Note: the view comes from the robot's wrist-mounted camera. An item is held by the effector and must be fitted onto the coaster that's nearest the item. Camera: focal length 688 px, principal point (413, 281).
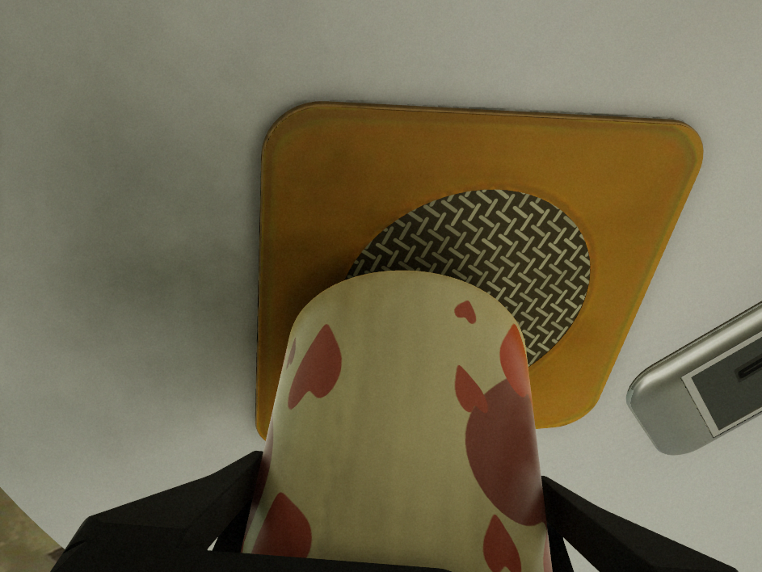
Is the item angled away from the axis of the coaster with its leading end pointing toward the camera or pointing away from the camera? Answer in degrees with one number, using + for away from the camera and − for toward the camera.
-2
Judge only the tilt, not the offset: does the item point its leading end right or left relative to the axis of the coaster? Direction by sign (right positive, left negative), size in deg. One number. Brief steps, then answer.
Leading end at (407, 349)
50 mm back along its center line: (400, 482)
If it were straight, that would be at (446, 466)
The difference has a component of 49.0 px left
At about 3.44 px/mm, that's 49.0 / 3.44 = 14.2 mm
Its rear end leans asin(14.2 / 50) = 16° that way, so its leading end points right
=> 16
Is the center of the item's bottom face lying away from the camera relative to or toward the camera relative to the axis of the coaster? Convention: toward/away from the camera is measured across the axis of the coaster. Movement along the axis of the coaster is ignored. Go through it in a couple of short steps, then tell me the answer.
Leading end at (407, 349), coaster at (466, 304)
Gap along the axis ≈ 20.9 mm
Pushed straight on, it lands at (394, 310)
Its miss has a component of 20.9 px toward the camera
Scale that way ≈ 1.98 px/mm
Offset = 20.9 / 1.98 = 10.6 mm
=> toward
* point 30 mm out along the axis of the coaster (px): (492, 359)
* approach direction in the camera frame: [-0.23, -0.60, 0.76]
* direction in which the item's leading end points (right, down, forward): [0.03, -0.71, 0.70]
